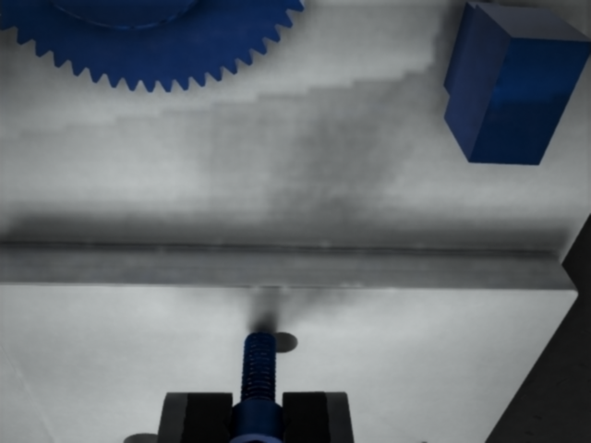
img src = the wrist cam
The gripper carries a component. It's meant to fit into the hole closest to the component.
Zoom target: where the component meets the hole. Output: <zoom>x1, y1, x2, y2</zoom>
<zoom>150, 273, 320, 443</zoom>
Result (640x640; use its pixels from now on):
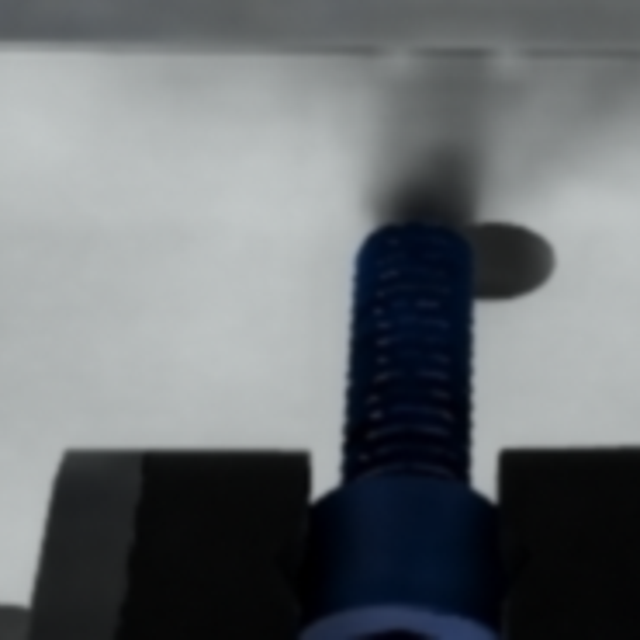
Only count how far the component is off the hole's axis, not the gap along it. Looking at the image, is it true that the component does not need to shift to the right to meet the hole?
No
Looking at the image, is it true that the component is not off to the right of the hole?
Yes
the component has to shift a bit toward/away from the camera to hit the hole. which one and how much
away, 4.5 mm
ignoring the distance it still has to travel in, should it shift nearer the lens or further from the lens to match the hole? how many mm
further from the lens, 4.5 mm
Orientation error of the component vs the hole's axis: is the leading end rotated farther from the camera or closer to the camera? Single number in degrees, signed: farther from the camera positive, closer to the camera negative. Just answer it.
1
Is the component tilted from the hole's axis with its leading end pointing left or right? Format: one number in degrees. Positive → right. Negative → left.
0
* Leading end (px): (414, 253)
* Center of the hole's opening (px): (492, 263)
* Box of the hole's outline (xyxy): [431, 225, 553, 300]
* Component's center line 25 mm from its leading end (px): (401, 603)
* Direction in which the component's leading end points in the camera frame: [-0.02, -0.63, 0.77]
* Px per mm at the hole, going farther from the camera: 8.4
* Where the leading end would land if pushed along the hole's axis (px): (415, 224)
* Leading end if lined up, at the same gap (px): (493, 291)
